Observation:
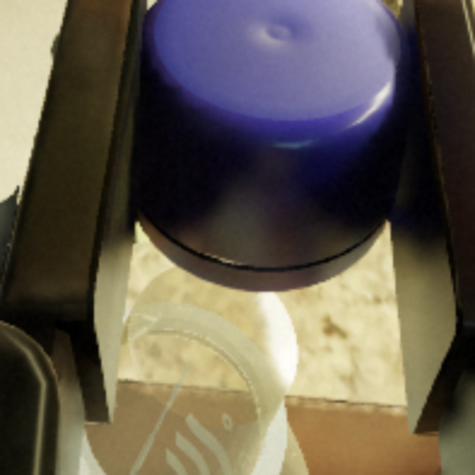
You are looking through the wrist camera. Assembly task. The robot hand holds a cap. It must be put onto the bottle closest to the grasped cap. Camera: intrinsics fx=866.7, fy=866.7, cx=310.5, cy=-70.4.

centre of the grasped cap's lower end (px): [261, 182]
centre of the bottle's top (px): [215, 336]
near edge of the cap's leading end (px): [208, 288]
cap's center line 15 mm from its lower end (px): [273, 82]
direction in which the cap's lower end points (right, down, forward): [-0.11, 0.84, 0.53]
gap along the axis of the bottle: 2.94 cm
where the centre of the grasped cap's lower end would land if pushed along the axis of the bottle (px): [187, 332]

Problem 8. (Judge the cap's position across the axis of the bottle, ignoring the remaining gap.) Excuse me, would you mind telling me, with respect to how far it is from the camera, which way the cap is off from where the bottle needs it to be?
Too near the camera

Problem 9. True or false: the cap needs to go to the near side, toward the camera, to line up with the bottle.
False

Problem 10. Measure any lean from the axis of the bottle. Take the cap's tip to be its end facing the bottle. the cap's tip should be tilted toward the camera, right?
yes

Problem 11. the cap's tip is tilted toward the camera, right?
no
